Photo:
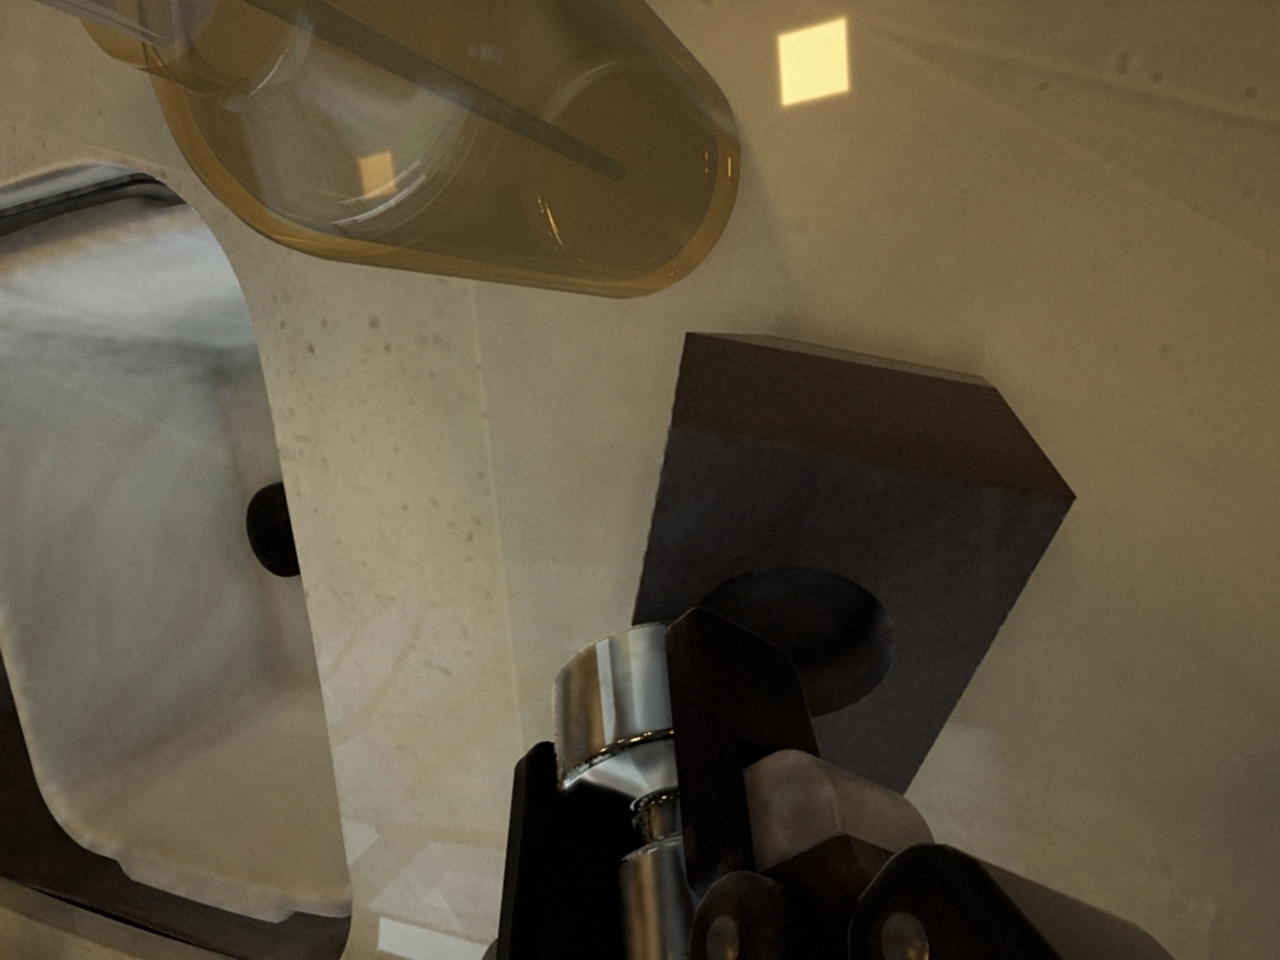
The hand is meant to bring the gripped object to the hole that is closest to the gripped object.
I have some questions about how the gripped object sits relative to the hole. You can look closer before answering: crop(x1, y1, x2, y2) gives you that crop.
crop(340, 170, 1130, 960)
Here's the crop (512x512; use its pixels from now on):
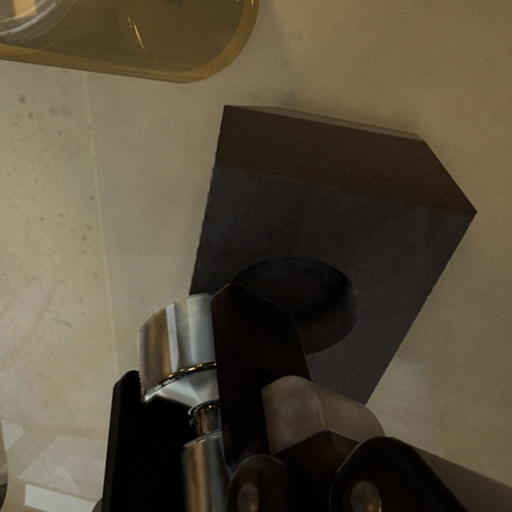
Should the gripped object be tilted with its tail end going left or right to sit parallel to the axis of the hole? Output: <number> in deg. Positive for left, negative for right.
13
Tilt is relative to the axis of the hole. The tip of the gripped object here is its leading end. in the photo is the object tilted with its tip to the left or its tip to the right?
left
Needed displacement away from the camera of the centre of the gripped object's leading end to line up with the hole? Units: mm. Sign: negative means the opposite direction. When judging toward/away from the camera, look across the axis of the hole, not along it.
-0.6
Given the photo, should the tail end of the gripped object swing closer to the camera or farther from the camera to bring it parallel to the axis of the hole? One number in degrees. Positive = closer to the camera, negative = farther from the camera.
13
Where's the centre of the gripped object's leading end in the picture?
[205, 329]
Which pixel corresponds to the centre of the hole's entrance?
[289, 310]
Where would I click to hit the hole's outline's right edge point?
[359, 313]
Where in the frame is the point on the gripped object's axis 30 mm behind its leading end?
[225, 452]
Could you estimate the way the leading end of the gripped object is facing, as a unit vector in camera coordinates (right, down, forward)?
[-0.13, -0.69, 0.71]
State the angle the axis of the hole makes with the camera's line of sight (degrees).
45°
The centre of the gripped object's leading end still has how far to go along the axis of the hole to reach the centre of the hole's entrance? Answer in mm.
8.0 mm
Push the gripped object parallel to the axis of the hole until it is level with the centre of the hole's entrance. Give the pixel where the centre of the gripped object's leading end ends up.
[208, 307]
